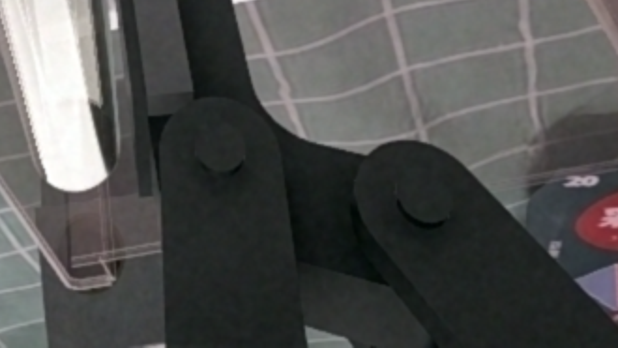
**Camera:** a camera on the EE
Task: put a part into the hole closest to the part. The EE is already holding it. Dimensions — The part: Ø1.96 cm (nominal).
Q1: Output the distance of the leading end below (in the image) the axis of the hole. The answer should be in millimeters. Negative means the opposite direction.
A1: 11.5
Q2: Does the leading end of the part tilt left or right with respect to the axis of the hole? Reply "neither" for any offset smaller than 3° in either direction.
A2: neither
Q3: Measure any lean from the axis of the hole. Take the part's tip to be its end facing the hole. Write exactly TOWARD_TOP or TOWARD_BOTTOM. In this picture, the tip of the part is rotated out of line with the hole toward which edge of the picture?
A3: TOWARD_BOTTOM
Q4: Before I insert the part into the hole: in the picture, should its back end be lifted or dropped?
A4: Dropped
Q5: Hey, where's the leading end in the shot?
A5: x=75, y=142
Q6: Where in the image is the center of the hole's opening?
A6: x=89, y=252
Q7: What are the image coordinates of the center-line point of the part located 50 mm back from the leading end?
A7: x=56, y=44
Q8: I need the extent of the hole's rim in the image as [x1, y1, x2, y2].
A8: [58, 217, 120, 289]
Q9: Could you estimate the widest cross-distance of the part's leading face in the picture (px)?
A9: 99 px
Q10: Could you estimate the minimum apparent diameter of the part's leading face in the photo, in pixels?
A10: 92 px
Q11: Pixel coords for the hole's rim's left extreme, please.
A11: x=58, y=252
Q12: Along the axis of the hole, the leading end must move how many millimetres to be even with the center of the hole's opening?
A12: Can't tell exactly from nearly end-on: roughly 174 to 215 mm. A side view would help.
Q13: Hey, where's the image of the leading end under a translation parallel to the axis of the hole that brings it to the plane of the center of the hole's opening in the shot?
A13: x=96, y=290
